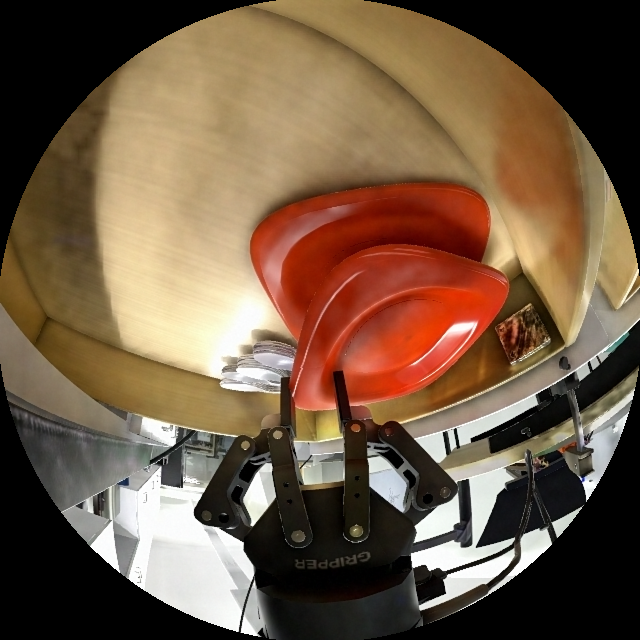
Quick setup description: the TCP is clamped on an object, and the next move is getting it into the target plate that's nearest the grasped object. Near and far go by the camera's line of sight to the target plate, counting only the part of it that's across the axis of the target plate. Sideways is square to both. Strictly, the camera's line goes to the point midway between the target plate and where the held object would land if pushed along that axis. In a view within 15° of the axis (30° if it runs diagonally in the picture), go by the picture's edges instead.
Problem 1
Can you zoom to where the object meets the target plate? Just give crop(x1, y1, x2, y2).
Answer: crop(170, 100, 510, 440)
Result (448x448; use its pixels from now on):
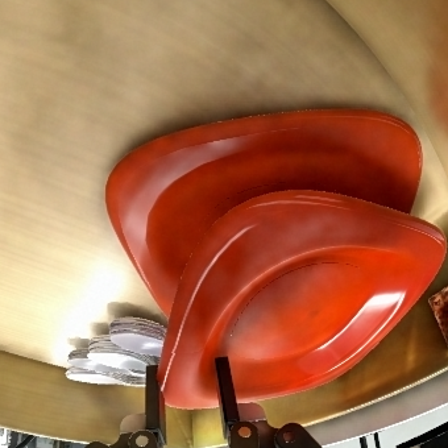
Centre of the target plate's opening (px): [280, 259]
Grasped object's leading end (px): [301, 316]
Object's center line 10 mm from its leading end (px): [309, 331]
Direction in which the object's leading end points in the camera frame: [-0.22, -0.72, 0.66]
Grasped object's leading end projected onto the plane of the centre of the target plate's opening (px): [289, 275]
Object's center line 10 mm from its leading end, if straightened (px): [305, 333]
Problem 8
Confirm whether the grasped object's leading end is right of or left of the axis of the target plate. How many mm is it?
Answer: 2 mm right
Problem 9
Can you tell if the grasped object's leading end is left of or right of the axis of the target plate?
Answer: Right
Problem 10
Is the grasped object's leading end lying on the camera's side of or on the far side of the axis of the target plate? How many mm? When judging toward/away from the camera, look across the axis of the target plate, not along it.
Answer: 17 mm to the far side
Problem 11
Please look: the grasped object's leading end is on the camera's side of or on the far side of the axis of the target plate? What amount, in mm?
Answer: 17 mm to the far side
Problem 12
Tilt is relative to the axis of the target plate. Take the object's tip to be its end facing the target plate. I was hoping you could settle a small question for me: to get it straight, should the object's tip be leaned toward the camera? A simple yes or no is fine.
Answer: Yes
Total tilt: 12 deg
